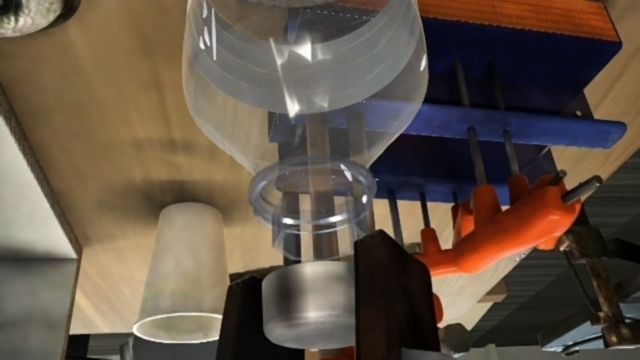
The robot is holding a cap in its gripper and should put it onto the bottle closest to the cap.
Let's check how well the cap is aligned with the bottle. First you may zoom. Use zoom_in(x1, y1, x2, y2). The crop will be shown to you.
zoom_in(240, 200, 400, 360)
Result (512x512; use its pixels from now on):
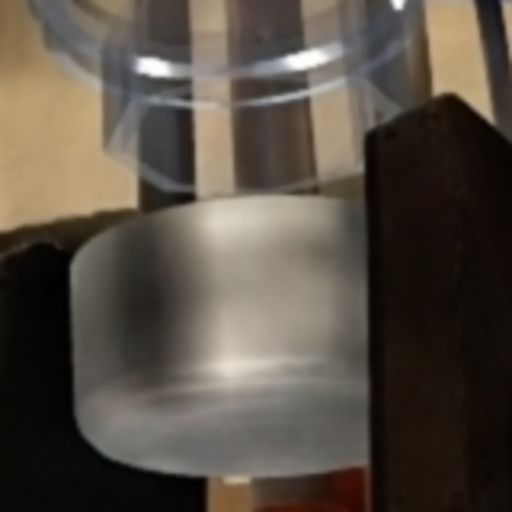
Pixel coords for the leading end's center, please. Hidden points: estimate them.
(261,268)
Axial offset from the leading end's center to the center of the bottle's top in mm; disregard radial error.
8.1 mm
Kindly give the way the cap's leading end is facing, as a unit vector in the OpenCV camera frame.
[-0.05, -0.86, 0.50]
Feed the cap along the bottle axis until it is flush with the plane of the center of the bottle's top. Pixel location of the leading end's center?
(253,161)
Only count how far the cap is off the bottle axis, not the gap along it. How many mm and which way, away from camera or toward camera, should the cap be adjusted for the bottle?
4.0 mm toward the camera.
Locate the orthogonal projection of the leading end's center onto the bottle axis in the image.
(268,246)
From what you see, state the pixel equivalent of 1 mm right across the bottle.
14.3
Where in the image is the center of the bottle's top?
(260,137)
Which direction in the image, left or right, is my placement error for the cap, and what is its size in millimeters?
Left, 0.6 mm
